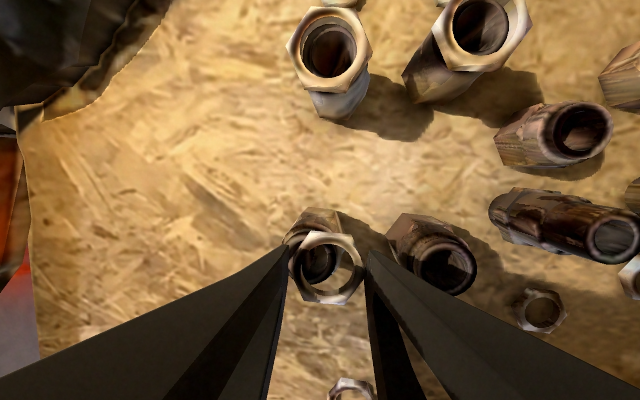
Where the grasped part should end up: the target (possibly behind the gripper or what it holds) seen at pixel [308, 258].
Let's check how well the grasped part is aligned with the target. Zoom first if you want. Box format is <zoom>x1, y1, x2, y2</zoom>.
<zoom>240, 150, 430, 340</zoom>
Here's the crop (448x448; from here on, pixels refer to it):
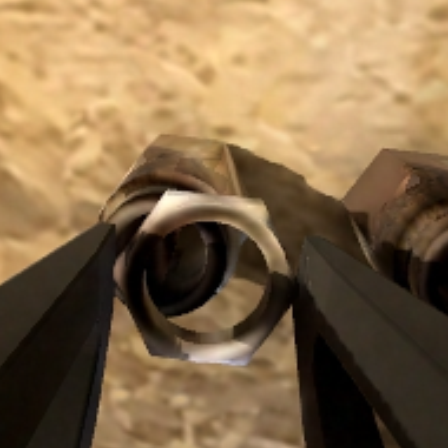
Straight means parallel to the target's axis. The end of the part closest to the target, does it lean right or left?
It leans left.
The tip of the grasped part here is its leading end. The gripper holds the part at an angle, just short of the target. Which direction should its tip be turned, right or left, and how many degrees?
Right, 4.7 degrees
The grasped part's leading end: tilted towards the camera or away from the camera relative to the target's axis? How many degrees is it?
Away, 2.1 degrees
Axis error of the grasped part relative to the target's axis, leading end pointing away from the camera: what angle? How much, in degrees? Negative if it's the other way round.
+2.1
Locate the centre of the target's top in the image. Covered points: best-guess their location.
(161, 255)
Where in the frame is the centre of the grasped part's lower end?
(206, 273)
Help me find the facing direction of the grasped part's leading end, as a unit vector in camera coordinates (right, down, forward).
[0.00, -0.10, 0.99]
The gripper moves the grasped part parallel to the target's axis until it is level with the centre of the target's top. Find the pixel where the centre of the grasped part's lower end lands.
(207, 266)
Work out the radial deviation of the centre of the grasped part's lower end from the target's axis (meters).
0.008 m
